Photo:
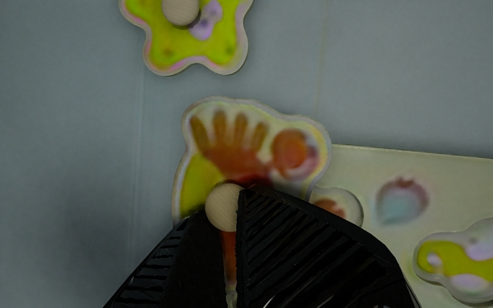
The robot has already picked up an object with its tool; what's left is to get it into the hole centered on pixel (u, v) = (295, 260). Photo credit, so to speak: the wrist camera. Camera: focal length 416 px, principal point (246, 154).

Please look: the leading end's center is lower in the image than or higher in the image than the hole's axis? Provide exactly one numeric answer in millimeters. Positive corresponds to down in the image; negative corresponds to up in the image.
-28.4
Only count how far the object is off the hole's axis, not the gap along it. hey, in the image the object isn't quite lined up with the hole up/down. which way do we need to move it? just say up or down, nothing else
down
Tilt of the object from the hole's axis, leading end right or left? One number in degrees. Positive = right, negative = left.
3
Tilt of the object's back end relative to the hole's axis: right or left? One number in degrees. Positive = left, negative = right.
3
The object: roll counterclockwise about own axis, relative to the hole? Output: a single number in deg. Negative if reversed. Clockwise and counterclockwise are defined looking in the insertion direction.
-5
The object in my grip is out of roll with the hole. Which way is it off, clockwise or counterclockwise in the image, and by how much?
Clockwise, by 5°.
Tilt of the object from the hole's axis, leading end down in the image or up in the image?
Up
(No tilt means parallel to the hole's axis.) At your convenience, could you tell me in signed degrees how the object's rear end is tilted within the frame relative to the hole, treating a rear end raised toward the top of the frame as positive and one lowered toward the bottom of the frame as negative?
-5°
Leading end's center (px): (244, 200)
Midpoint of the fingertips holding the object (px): (229, 208)
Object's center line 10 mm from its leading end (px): (238, 210)
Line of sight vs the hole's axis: 20°
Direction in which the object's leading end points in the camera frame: [0.17, -0.18, 0.97]
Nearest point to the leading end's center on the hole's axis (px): (296, 294)
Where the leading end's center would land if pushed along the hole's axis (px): (253, 183)
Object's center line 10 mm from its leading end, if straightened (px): (240, 207)
